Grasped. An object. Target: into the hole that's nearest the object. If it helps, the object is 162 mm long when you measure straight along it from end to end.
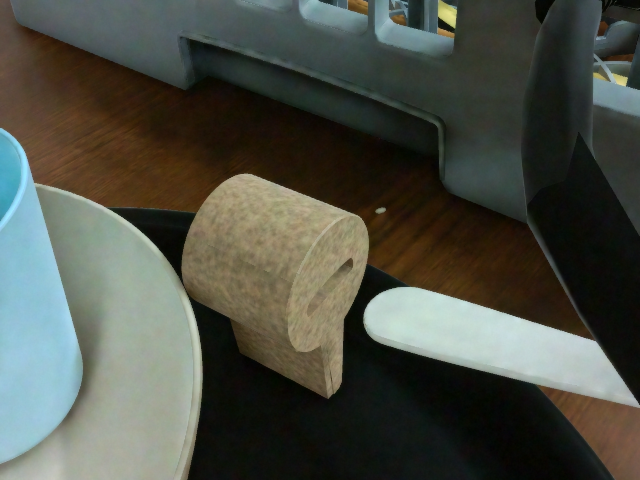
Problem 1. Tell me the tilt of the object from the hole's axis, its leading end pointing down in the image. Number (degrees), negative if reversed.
6
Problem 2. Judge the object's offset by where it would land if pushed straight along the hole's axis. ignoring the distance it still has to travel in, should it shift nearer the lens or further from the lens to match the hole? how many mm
nearer the lens, 7.1 mm
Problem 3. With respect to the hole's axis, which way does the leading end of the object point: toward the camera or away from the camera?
Away
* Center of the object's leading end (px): (369, 304)
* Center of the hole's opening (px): (330, 284)
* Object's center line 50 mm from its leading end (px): (537, 357)
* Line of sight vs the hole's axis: 66°
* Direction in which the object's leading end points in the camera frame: [-0.80, -0.21, 0.56]
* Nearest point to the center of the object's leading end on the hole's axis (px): (362, 298)
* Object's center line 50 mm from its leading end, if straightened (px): (536, 378)
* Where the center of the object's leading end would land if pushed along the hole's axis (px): (339, 290)
